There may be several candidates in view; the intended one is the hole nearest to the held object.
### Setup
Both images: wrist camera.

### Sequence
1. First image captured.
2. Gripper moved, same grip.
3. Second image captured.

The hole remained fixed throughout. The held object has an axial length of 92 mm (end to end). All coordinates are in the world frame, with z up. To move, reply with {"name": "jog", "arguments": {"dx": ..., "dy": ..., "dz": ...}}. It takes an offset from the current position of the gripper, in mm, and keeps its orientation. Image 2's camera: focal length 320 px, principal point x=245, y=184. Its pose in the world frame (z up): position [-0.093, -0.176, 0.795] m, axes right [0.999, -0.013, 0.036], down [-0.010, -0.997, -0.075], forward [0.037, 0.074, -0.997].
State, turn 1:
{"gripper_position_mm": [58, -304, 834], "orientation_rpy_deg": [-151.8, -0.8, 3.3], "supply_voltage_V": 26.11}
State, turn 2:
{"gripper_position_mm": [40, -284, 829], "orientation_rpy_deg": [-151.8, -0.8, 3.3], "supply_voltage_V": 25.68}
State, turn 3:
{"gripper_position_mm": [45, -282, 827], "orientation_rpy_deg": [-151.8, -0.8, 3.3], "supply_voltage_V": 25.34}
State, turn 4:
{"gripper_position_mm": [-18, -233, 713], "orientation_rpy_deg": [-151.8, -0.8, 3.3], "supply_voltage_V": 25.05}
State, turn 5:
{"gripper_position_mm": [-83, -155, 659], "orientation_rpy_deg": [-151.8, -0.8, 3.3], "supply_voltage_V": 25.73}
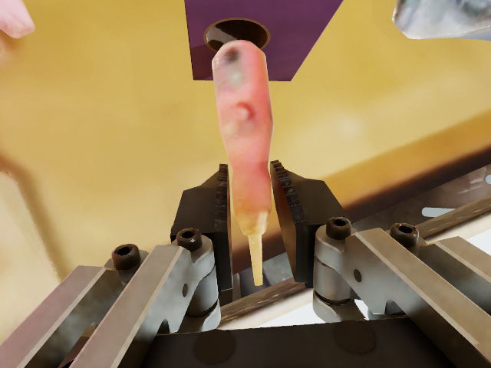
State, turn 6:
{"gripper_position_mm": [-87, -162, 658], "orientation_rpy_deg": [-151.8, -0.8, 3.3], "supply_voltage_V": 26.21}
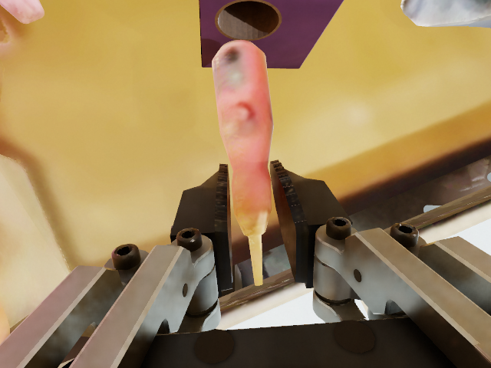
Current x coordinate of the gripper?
-87
